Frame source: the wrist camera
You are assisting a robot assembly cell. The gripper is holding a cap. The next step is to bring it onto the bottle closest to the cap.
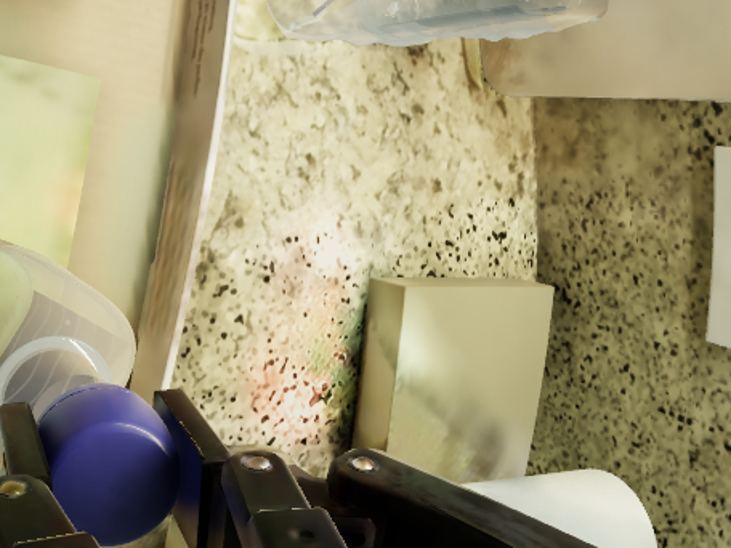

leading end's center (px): (94, 442)
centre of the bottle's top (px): (77, 423)
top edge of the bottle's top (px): (79, 374)
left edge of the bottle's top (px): (29, 426)
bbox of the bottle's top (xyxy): [30, 375, 122, 468]
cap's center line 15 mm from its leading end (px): (107, 474)
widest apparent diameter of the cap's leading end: 132 px
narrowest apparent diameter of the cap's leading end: 115 px
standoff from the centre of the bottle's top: 10 mm
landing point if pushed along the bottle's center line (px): (79, 428)
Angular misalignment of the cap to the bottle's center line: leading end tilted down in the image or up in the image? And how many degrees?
5.0° up
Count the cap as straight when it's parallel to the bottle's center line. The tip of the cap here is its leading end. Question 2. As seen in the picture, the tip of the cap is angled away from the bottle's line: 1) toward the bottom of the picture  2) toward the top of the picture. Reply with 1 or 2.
2
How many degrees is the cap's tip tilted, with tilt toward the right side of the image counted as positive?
9.8°
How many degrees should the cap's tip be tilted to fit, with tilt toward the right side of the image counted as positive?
-9.8°
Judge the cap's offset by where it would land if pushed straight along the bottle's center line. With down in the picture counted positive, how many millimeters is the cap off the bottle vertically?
1 mm
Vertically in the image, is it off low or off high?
Low
